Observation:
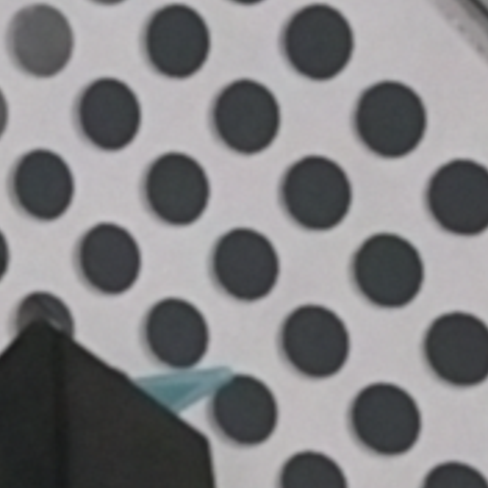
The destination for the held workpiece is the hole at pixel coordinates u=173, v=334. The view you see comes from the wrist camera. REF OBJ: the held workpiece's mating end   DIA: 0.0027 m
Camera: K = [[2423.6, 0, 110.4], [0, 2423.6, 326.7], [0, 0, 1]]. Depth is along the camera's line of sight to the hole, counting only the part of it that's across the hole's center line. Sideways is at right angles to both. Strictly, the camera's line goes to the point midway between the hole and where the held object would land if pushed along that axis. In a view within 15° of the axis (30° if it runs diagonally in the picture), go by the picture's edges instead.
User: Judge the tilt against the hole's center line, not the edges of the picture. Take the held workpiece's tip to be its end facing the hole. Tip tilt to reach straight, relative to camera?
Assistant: 1.8° toward the camera.
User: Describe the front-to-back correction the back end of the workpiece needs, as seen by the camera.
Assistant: Leaning away from the camera
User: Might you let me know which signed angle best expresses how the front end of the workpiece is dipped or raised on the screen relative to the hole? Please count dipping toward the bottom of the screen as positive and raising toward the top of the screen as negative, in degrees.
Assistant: +1.9°
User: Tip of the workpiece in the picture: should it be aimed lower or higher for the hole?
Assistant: higher
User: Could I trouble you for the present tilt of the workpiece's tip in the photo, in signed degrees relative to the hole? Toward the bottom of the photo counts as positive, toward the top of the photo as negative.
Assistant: +1.9°
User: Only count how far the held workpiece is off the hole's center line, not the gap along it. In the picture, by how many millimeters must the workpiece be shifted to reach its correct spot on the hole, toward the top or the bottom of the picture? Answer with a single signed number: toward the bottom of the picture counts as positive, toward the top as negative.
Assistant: -5.8 mm
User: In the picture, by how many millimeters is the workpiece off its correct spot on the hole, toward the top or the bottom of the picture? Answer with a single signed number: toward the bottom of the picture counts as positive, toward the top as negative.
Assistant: +5.8 mm
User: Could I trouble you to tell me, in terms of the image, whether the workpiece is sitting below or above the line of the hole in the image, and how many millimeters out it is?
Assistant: Below, 5.8 mm
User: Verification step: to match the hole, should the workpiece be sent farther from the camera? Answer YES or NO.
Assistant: YES
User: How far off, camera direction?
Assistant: 4.7 mm too close to the camera.
